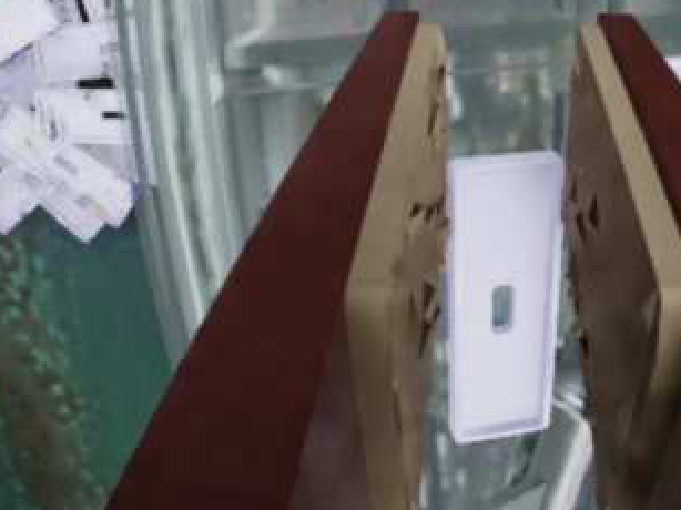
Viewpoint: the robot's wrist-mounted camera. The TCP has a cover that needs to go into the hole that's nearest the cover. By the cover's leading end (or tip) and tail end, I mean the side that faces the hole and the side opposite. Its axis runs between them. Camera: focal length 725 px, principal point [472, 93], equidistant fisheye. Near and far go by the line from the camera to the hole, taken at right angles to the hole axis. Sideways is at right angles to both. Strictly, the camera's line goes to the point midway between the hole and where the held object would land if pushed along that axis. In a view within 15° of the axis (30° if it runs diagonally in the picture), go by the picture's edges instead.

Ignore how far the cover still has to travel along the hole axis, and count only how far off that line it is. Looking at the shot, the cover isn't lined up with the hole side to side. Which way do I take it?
Right
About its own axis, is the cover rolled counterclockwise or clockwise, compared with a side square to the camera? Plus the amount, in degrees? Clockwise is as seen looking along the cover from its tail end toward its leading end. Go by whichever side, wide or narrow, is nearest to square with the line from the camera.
Clockwise, 25°
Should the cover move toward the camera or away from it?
toward
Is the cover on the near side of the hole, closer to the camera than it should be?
No
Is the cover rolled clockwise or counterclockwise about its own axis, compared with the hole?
Clockwise
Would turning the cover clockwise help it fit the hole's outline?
No.
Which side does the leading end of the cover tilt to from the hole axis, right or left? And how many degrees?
Right, 1°
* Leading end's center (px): [499, 302]
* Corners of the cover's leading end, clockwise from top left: [445, 157], [556, 147], [541, 413], [448, 429]
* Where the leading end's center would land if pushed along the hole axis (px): [487, 283]
